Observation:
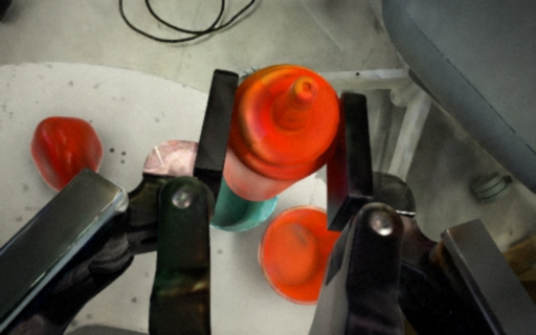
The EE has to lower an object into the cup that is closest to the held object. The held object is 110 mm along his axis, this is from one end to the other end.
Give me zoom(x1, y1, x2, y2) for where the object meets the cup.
zoom(140, 10, 400, 270)
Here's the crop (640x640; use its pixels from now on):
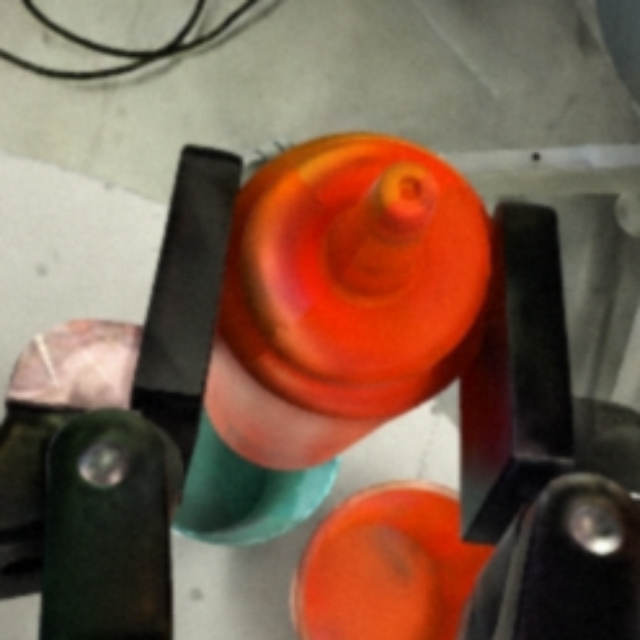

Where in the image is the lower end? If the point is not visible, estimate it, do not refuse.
[289, 384]

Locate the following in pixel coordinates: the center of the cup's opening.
[233, 434]

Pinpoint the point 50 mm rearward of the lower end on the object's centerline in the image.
[325, 357]

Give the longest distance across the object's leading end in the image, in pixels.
172 px

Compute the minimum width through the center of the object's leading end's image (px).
170 px

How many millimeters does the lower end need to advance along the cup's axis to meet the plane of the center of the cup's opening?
Unclear when looking along the axis: about 8 to 31 mm. A side view would help.

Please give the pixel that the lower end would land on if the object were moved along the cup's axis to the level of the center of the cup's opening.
[269, 404]

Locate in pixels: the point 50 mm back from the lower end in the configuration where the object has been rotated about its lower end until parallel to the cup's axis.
[351, 318]

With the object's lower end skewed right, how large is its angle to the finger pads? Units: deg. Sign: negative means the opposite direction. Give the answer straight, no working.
-3

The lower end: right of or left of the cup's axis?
Right

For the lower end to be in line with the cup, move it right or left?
Left

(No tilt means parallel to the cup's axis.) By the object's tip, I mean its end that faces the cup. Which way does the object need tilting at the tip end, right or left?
Left

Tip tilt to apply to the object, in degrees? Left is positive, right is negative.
+5°

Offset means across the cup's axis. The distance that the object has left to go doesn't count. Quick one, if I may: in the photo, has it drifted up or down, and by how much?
Up, 6.8 mm

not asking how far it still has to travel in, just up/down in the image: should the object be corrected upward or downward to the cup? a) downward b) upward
a

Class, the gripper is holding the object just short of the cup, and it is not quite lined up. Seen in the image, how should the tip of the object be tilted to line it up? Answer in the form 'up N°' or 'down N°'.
down 7°

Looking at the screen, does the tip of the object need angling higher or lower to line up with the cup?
Lower

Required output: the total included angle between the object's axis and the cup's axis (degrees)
8 deg
